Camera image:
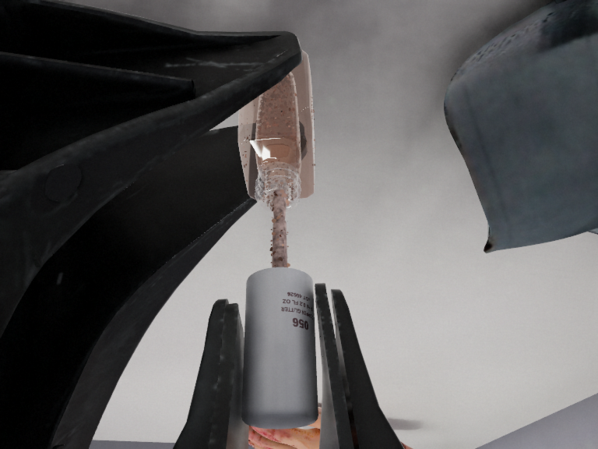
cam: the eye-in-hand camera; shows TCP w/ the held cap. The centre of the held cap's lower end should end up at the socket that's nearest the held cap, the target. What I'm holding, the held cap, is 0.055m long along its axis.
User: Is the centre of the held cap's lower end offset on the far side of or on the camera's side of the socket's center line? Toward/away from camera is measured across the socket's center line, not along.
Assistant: camera's side

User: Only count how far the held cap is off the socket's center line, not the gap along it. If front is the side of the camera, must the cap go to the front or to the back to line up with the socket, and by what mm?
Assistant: To the back, 5.4 mm.

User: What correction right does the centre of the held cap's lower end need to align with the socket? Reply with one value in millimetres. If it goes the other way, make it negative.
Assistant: -0.5

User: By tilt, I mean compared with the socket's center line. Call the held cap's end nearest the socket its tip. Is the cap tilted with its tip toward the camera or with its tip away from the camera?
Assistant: It's tilted 4° with its tip toward the camera.

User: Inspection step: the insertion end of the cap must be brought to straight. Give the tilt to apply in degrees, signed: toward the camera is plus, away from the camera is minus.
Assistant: -4°
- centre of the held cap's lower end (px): (279, 190)
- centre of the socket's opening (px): (277, 201)
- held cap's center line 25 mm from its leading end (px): (280, 281)
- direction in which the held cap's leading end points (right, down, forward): [-0.02, -0.84, 0.54]
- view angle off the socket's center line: 51°
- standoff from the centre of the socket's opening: 1.0 mm
